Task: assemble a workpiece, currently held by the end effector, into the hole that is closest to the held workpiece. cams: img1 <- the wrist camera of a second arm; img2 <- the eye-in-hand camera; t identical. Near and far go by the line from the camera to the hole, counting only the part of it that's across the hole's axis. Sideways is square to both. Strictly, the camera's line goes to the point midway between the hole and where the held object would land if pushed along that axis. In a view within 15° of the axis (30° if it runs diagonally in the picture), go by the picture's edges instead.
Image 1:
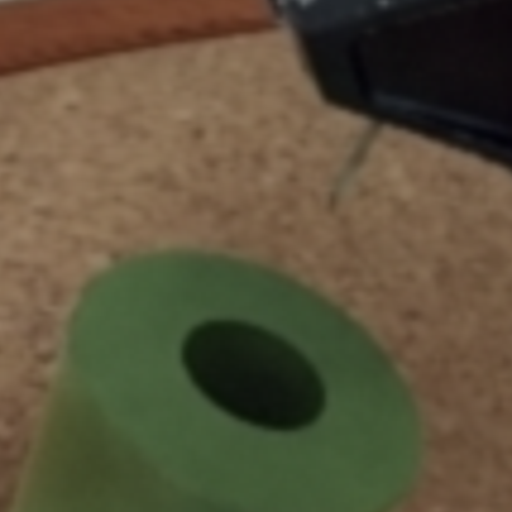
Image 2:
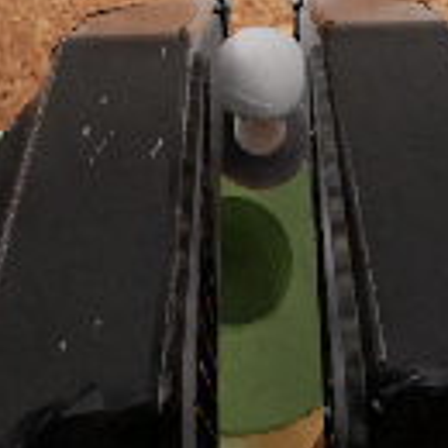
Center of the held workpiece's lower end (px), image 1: (328, 210)
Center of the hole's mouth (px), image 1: (254, 373)
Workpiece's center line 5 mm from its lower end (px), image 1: (355, 159)
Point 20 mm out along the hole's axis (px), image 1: (347, 171)
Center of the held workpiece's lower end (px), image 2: (257, 194)
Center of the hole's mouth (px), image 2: (231, 258)
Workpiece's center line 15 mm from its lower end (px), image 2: (259, 120)
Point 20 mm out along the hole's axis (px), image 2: (253, 172)
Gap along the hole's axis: 15.9 mm
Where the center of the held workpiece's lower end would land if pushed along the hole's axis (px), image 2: (239, 261)
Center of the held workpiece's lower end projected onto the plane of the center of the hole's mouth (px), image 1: (255, 366)
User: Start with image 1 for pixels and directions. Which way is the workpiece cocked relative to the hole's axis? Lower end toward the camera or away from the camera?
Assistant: Away
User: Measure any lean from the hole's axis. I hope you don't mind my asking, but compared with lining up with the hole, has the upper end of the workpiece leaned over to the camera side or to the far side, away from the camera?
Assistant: Camera side
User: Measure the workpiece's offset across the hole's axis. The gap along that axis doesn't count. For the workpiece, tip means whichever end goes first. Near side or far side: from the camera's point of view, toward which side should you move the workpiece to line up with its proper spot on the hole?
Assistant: Near side
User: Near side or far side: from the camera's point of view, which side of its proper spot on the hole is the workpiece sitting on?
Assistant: Far side
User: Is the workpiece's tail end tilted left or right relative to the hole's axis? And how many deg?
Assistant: 3 degrees right
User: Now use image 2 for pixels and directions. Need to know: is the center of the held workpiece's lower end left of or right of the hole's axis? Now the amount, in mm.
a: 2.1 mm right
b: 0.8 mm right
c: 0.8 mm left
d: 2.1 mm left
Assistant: b
